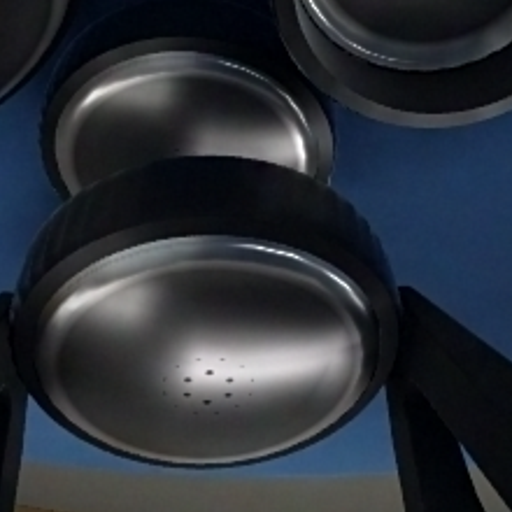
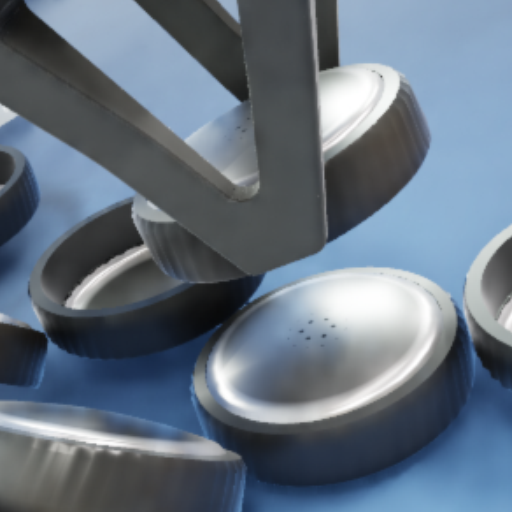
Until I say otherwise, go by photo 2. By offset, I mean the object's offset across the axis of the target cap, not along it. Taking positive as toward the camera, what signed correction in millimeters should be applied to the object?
+4.0 mm
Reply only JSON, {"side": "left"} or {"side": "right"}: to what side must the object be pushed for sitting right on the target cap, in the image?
{"side": "left"}
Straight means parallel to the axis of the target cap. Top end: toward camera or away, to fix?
toward
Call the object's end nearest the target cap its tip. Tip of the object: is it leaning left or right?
Right.
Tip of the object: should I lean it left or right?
Left.
